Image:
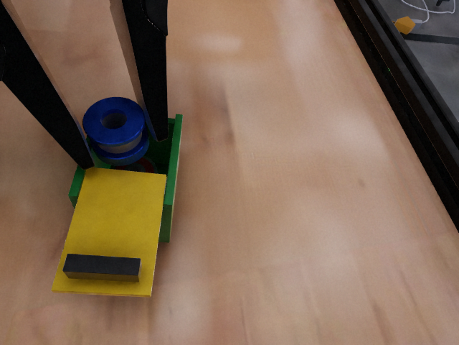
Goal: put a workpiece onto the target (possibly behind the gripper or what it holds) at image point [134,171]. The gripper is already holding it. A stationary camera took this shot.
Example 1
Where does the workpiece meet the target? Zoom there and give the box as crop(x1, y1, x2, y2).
crop(80, 110, 200, 230)
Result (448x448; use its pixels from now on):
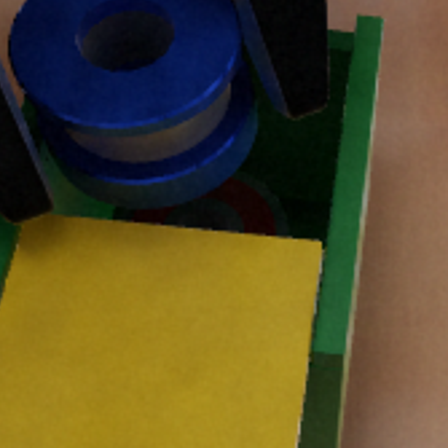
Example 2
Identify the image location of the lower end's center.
x=155, y=123
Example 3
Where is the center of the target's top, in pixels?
x=203, y=230
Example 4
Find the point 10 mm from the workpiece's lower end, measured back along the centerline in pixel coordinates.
x=134, y=61
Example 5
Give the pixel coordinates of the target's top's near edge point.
x=213, y=302
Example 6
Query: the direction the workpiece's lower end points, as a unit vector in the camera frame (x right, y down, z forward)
[-0.10, 0.50, 0.86]
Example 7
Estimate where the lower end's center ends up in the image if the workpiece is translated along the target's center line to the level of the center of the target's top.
x=172, y=238
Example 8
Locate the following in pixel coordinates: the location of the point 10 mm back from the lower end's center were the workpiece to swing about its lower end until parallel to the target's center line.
x=145, y=56
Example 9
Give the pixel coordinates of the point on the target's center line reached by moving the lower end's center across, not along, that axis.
x=191, y=115
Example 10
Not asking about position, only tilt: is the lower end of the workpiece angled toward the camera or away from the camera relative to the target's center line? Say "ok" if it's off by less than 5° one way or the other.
ok
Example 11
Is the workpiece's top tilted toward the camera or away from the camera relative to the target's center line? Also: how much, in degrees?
toward, 2.2°
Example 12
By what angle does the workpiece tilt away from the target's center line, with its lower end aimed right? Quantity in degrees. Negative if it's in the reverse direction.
5.5
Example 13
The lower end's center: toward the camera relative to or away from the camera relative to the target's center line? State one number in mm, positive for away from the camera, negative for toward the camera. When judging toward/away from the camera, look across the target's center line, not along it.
-0.6
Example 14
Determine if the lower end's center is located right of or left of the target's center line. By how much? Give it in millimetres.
left, 3.5 mm
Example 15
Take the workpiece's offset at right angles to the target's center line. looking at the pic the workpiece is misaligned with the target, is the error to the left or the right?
to the left
